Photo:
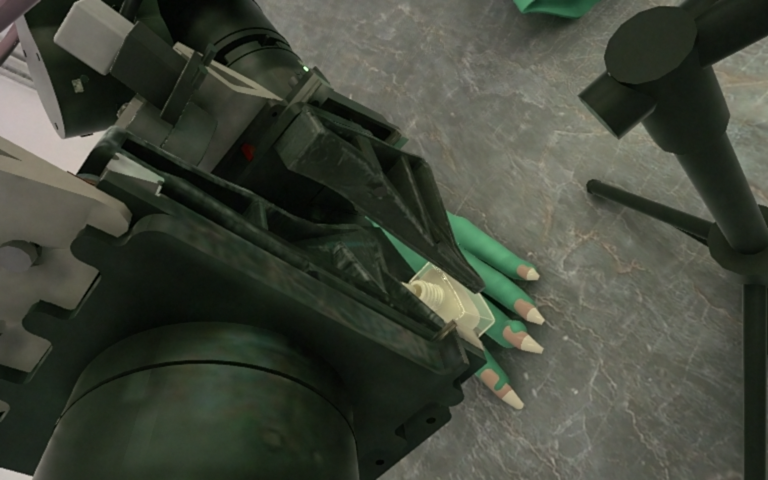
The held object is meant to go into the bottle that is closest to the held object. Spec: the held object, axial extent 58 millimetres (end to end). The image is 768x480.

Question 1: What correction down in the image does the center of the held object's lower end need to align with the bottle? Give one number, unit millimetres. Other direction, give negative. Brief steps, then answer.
Leading end at (414, 291), bottle at (415, 291)
Gap along the axis ≈ 1.3 mm
Pushed straight in, it lands at (416, 291)
Its miss has a component of 0.3 px down in the image
Scale that way ≈ 2.18 px/mm
Offset = 0.3 / 2.18 = 0.1 mm
=> -0.1
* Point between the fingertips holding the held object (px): (328, 244)
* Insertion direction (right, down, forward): [0.65, 0.29, 0.71]
